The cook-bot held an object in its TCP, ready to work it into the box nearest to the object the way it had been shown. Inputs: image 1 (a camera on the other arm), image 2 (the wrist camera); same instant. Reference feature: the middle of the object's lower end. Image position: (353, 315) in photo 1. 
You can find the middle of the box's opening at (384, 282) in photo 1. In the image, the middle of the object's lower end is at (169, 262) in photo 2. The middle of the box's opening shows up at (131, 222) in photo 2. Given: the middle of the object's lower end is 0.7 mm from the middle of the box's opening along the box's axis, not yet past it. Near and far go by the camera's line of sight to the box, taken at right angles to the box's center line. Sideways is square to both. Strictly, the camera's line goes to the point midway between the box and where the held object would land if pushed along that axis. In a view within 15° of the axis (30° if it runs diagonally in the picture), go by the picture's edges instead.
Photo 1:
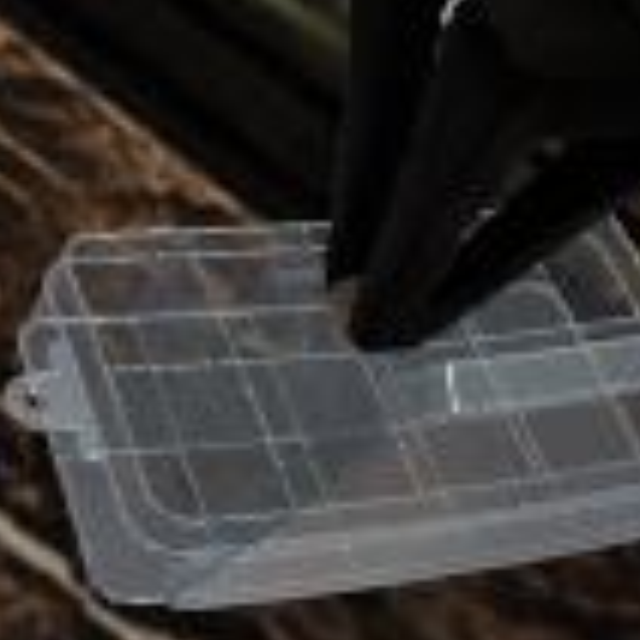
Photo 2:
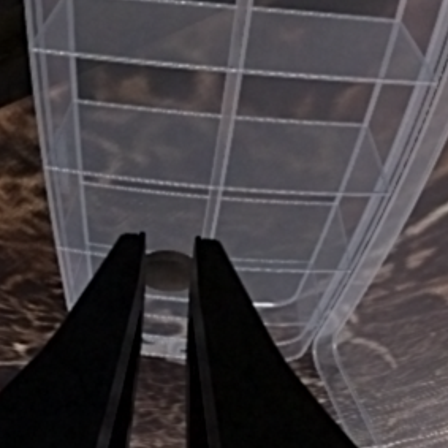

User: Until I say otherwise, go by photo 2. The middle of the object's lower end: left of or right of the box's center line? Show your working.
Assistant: Leading end at (169, 262), box at (131, 222)
Gap along the axis ≈ 0.7 mm
Pushed straight in, it lands at (169, 259)
Its miss has a component of 43.1 px right
Scale that way ≈ 5.15 px/mm
Offset = 43.1 / 5.15 = 8.4 mm
Answer: Right

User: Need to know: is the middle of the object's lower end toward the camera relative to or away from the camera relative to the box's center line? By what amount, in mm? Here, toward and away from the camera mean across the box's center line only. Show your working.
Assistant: Photo 2: leading end at (169, 262), box at (131, 222)
Photo 1: leading end at (353, 315), box at (384, 282)
Let g be the gap along the axis, d the offset away from photo 2's camera, and s the offset to the right in photo 2
s ≈ 8.4 mm
In photo 2 it looks 6.7 mm out along the axis: 0.79 g + 0.61 d - 0.03 s = 6.7
In photo 1 it looks -6.8 mm out along the axis: 0.83 g - 0.39 d - 0.4 s = -6.8
Solving: g = 0.8 mm, d = 10.4 mm
Answer: Away, 10.4 mm

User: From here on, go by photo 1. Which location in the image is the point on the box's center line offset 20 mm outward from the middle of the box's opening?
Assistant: (440, 189)

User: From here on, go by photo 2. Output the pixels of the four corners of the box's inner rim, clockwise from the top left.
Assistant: (47, 168), (218, 189), (204, 265), (59, 247)

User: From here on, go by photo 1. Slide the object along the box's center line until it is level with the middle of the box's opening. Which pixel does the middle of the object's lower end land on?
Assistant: (350, 318)

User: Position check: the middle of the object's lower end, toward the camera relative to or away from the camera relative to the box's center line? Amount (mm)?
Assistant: Toward, 13.2 mm

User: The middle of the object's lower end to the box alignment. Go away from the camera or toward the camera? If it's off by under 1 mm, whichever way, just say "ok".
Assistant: Away
